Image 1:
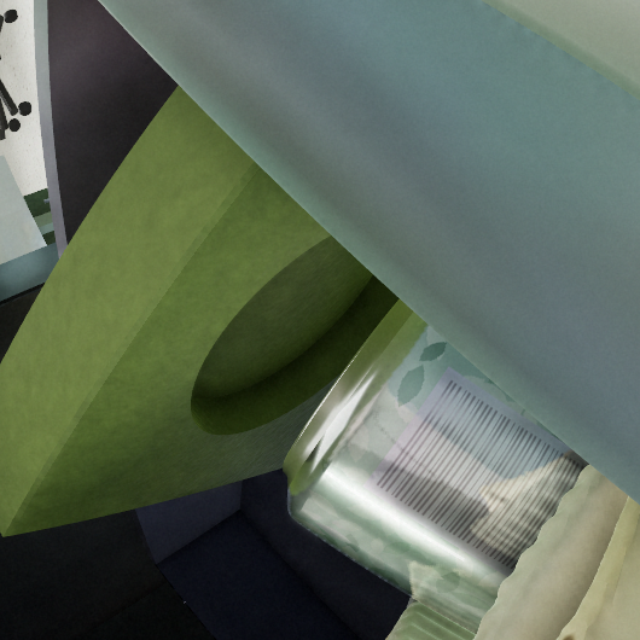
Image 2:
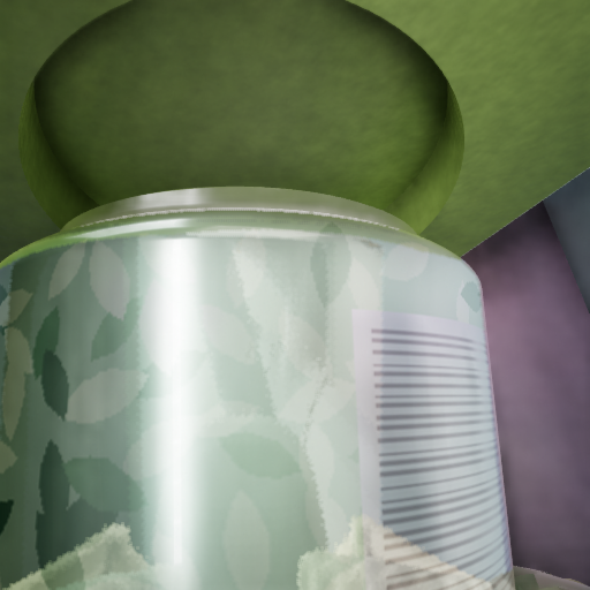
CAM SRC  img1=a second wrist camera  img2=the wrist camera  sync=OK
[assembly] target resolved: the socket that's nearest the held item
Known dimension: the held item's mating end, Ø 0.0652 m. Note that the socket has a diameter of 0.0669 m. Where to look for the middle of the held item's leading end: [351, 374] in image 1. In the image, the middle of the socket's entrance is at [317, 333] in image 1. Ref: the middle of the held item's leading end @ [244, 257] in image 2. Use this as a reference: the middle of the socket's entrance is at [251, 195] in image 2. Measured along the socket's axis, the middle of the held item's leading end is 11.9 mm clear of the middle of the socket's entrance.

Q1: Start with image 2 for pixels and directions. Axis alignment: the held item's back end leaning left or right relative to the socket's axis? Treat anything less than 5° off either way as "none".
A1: none

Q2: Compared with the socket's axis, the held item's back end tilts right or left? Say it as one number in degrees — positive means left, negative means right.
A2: 1

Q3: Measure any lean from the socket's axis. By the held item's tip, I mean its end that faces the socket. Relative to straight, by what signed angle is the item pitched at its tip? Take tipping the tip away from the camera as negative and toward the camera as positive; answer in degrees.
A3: +16°
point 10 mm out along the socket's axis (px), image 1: [347, 365]
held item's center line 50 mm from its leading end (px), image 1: [540, 500]
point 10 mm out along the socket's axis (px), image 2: [252, 246]
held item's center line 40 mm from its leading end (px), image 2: [245, 547]
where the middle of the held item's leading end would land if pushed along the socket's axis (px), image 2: [243, 195]
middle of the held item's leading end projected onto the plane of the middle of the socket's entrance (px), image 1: [315, 337]

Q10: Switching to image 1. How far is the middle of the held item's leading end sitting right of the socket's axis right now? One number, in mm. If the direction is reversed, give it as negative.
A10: -0.9

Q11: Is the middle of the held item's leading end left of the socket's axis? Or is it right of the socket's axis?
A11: left

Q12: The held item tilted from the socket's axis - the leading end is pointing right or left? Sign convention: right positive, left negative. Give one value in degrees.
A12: -10
